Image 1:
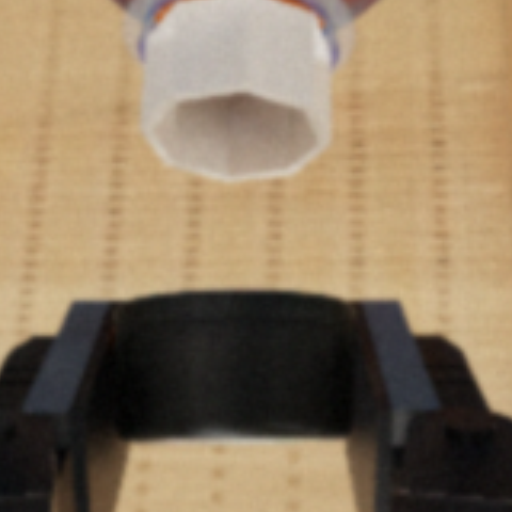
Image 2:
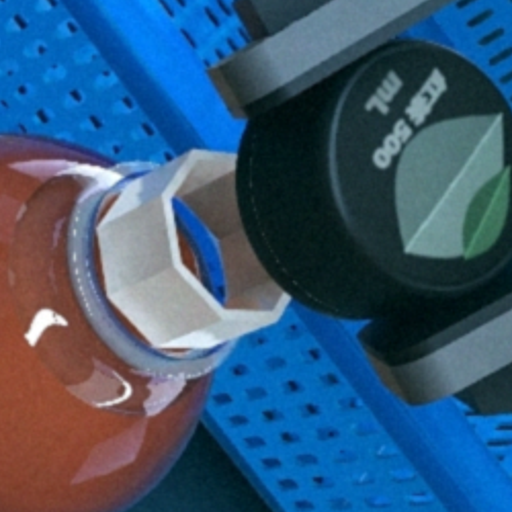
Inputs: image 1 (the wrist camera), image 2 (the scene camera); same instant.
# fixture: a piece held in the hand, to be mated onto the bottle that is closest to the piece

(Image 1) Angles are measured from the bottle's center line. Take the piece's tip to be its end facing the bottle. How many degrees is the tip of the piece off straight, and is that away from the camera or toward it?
13°, toward the camera

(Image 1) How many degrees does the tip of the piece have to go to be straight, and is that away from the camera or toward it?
13°, away from the camera

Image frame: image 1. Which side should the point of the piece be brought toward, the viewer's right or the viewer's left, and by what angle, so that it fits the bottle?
The viewer's right, 2°

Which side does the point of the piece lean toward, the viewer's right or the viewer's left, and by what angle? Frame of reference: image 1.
The viewer's left, 2°

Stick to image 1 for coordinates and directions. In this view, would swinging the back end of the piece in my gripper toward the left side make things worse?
No

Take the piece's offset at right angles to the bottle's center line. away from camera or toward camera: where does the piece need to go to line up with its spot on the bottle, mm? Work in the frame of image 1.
toward camera, 4 mm

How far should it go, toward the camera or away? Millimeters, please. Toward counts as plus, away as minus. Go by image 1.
+4 mm
